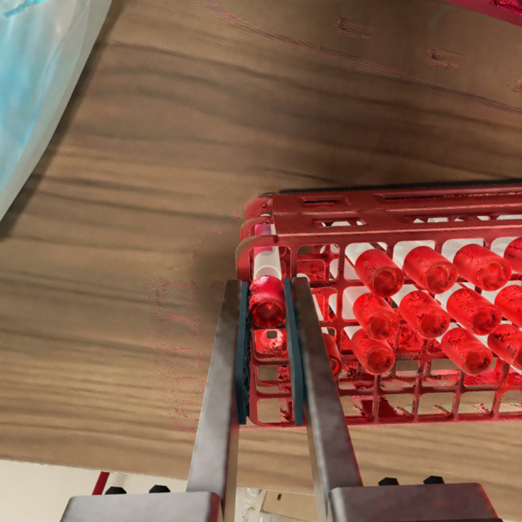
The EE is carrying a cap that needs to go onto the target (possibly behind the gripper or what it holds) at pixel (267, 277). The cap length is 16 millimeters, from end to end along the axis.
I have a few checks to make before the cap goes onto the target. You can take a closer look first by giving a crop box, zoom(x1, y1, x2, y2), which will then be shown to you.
zoom(210, 250, 310, 350)
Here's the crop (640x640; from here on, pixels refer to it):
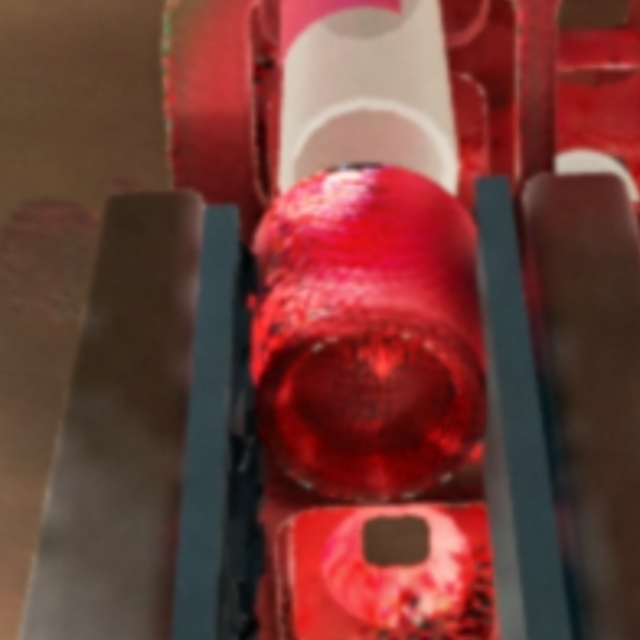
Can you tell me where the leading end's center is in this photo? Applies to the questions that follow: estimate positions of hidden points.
(367, 258)
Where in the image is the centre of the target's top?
(368, 177)
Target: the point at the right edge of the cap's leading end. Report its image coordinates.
(482, 254)
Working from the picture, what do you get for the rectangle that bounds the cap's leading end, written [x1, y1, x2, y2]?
[252, 160, 481, 352]
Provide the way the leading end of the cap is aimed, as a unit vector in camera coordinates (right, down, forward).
[-0.01, -0.48, 0.88]
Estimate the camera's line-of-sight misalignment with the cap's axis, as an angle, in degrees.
33°
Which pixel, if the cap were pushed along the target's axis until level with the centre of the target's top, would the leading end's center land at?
(366, 247)
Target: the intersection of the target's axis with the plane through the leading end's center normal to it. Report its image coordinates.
(368, 187)
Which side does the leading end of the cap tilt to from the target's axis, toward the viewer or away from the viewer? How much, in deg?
Toward, 5°
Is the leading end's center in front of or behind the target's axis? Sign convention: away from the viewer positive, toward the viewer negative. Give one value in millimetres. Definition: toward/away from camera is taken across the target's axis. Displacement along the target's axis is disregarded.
5
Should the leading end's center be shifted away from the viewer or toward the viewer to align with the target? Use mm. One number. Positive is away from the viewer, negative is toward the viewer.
-5
